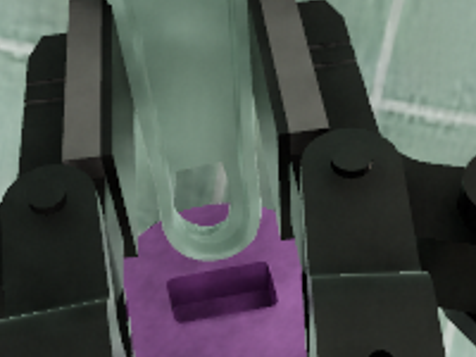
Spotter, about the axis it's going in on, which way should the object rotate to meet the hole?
Counterclockwise
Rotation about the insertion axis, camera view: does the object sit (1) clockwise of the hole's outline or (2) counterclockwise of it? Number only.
1
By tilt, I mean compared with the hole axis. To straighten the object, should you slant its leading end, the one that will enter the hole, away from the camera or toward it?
toward
